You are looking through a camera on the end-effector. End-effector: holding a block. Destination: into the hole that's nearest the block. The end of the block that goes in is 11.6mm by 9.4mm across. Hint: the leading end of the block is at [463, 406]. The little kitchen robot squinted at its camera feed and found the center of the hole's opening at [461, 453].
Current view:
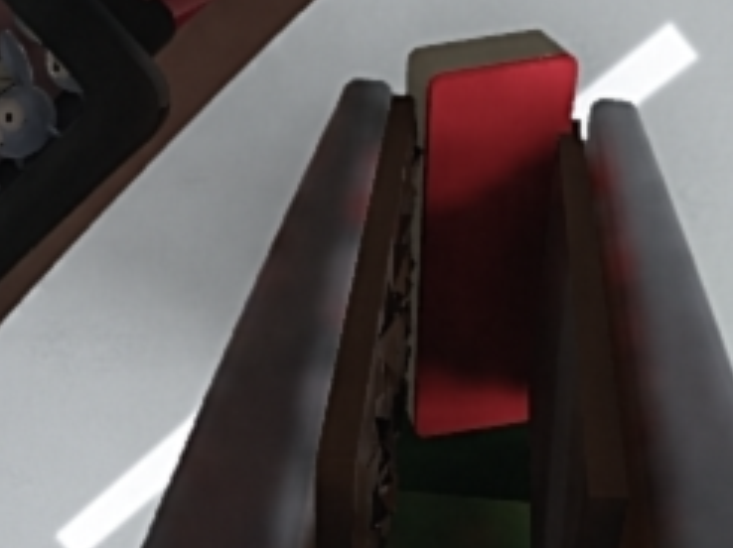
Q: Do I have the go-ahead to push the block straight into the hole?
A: Not yet. Turn the block 18.6° clockwise, as seen from its rear end. Then guide it straight in.

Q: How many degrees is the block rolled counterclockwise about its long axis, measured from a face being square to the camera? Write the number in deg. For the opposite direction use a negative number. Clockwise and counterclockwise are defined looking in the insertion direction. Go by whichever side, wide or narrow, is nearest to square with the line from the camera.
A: 15.6

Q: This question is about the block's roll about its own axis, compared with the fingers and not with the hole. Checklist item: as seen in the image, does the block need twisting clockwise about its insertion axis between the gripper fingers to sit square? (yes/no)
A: Yes
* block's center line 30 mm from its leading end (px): [483, 91]
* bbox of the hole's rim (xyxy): [366, 408, 547, 503]
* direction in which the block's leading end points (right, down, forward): [-0.05, 0.85, 0.52]
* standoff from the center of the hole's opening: 5.1 mm
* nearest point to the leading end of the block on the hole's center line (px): [464, 407]
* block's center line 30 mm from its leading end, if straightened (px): [483, 90]
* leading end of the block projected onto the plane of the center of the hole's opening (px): [460, 452]
